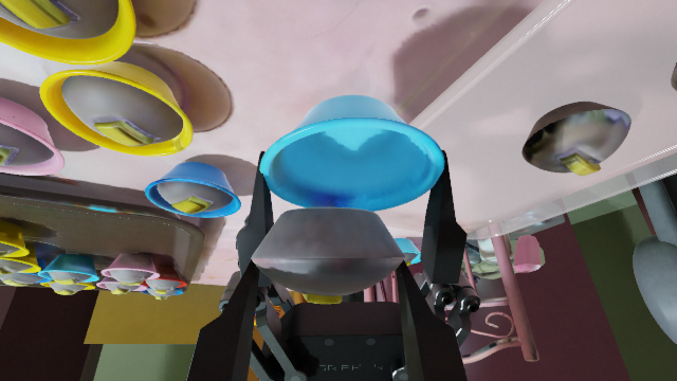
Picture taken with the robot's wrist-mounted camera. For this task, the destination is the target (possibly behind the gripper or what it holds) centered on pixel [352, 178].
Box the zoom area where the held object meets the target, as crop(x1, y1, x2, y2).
crop(140, 0, 510, 370)
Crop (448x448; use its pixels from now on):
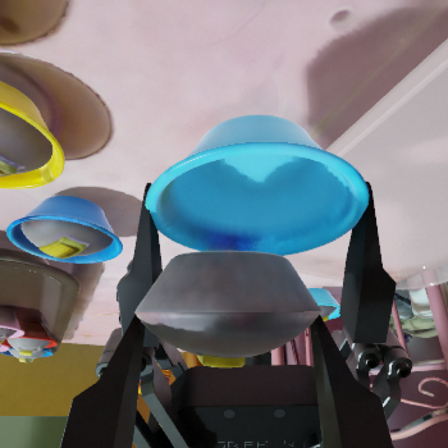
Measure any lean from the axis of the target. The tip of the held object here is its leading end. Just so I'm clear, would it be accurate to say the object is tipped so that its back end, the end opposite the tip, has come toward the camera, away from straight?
No
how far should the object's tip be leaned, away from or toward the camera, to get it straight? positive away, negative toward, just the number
+16°
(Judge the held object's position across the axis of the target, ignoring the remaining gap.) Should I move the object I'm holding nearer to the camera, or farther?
I should move it nearer.
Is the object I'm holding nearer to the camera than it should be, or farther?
It's farther than it should be.
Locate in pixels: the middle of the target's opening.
[257, 216]
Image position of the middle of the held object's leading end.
[230, 258]
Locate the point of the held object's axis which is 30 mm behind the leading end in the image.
[229, 346]
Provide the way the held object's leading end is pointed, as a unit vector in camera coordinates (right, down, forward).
[0.01, -0.98, 0.19]
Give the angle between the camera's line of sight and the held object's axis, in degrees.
83°
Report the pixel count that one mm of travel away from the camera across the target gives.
1.4
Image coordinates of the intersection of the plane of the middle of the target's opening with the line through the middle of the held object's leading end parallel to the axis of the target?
[230, 226]
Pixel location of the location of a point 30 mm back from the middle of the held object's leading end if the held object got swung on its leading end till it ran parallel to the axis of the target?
[230, 344]
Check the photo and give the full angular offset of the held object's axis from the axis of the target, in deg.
16°
